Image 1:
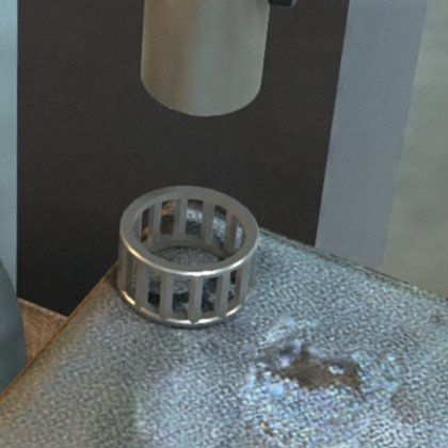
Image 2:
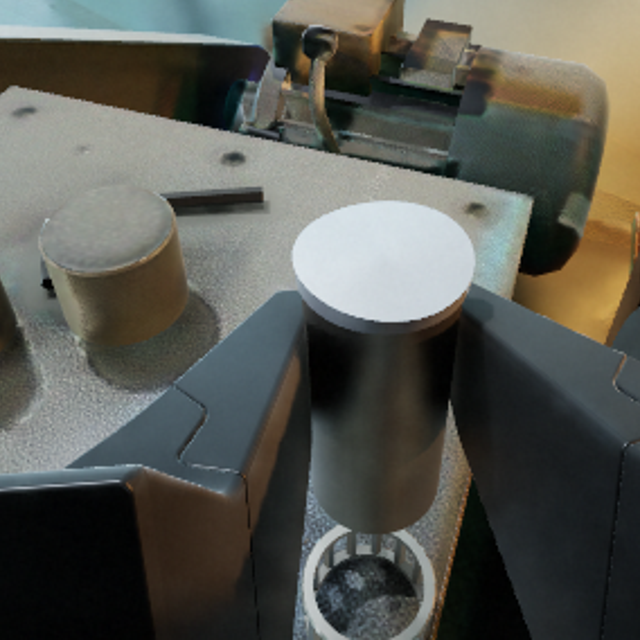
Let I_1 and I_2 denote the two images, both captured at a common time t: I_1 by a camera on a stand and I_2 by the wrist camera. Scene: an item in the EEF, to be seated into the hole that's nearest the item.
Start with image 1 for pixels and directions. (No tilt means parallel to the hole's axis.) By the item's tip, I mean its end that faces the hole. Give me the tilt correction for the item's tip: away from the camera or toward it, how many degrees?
Toward the camera, 4°
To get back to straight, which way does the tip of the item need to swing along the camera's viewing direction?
Toward the camera
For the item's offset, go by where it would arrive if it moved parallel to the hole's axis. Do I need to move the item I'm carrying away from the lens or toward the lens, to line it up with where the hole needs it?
I need to move it away from the lens.
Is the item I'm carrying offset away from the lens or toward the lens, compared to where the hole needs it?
It's offset toward the lens.
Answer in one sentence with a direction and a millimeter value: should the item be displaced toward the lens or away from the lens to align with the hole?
It should be displaced 2.2 mm away from the lens.
